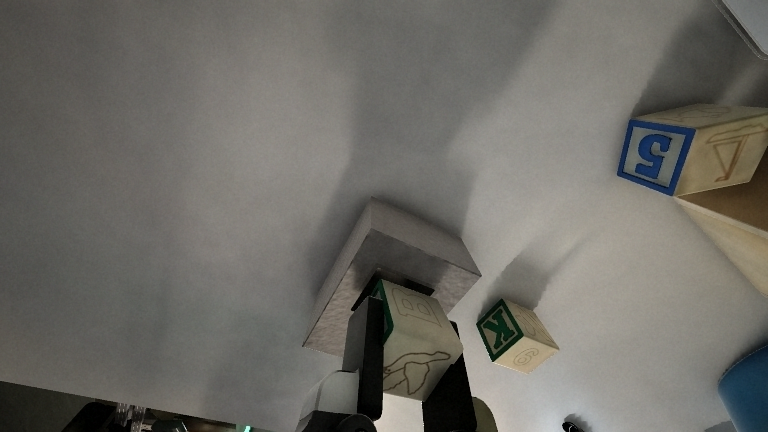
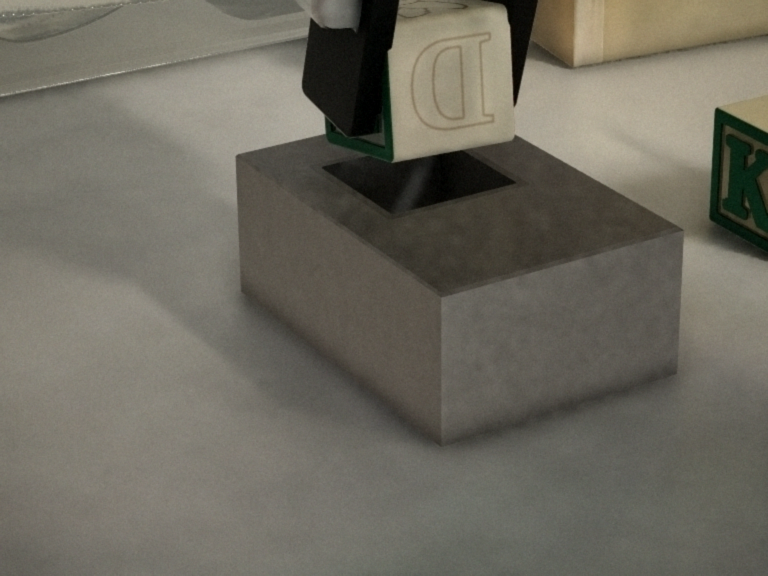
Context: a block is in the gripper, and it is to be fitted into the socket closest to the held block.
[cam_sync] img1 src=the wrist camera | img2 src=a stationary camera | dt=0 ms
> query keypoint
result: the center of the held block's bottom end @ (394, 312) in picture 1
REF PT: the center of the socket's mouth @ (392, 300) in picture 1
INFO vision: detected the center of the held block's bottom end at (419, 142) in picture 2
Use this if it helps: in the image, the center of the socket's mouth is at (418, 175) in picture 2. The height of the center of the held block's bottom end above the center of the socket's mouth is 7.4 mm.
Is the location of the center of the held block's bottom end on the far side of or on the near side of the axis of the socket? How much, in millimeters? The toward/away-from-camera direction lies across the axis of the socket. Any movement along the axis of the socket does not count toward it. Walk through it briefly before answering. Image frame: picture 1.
Picture 1: leading end at (394, 312), socket at (392, 300)
Picture 2: leading end at (419, 142), socket at (418, 175)
Let g be the gap along the axis, d the offset away from picture 1's camera, and s the offset to the right in picture 1
s ≈ 0.7 mm
In picture 1 it looks 5.5 mm out along the axis: 0.73 g + 0.69 d = 5.5
In picture 2 it looks 7.1 mm out along the axis: 0.92 g - 0.17 d + 0.35 s = 7.1
Solving: g = 7.5 mm, d = 0.1 mm
So: far side, 0.1 mm
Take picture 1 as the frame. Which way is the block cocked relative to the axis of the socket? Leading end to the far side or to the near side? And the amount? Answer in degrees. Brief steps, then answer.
Leading end at (394, 312)
20 mm back along its center line: (404, 347)
If it were straight, that would be at (398, 352)
The difference has a component of 3.8 px to the near side
At about 1.58 px/mm, that's 3.8 / 1.58 = 2.4 mm
Its back end leans asin(2.4 / 20) = 7° that way, so its leading end points to the far side
So: far side, 7 degrees
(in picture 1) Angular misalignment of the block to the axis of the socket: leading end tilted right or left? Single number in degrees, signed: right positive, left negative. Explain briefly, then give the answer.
Leading end at (394, 312)
20 mm back along its center line: (404, 347)
If it were straight, that would be at (398, 352)
The difference has a component of 6.8 px right
At about 2.51 px/mm, that's 6.8 / 2.51 = 2.7 mm
Its back end leans asin(2.7 / 20) = 8° that way, so its leading end points left
So: -8
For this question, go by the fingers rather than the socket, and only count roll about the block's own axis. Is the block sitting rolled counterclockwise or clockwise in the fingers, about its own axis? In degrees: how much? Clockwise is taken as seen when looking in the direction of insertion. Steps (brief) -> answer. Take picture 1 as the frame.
Across its leading end, its midline runs from (365, 303) to (421, 321)
Square in the fingers, that would run from (364, 303) to (421, 320)
So it's rolled about 2° clockwise
So: clockwise, 2 degrees
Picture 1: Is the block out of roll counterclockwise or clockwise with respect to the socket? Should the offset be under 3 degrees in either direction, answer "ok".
ok
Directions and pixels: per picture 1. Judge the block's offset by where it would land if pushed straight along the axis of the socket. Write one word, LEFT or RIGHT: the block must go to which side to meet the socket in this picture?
LEFT
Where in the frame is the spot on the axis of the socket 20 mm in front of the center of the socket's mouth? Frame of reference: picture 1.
(395, 336)
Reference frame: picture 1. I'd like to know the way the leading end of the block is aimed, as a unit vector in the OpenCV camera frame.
[-0.16, -0.34, 0.93]
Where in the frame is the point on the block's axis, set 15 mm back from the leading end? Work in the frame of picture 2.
(415, 74)
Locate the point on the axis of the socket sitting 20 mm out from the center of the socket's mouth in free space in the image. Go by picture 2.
(417, 88)
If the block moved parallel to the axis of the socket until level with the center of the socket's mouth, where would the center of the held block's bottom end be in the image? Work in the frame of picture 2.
(419, 173)
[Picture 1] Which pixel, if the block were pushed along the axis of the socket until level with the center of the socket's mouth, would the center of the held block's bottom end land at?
(393, 300)
